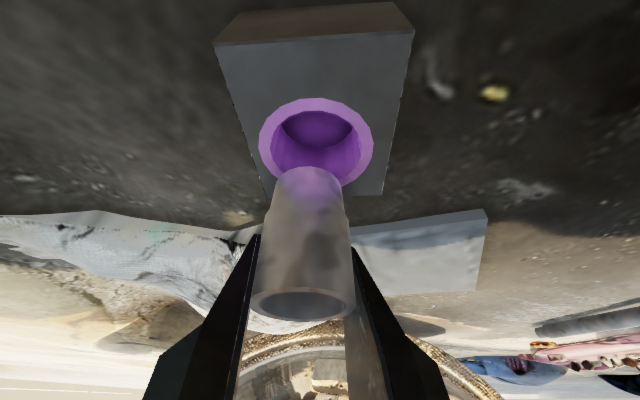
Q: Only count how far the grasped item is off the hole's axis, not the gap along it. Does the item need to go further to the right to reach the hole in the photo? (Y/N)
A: Y
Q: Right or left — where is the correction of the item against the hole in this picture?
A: Right
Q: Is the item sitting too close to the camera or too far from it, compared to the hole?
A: Too far
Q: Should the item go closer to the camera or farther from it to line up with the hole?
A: Closer
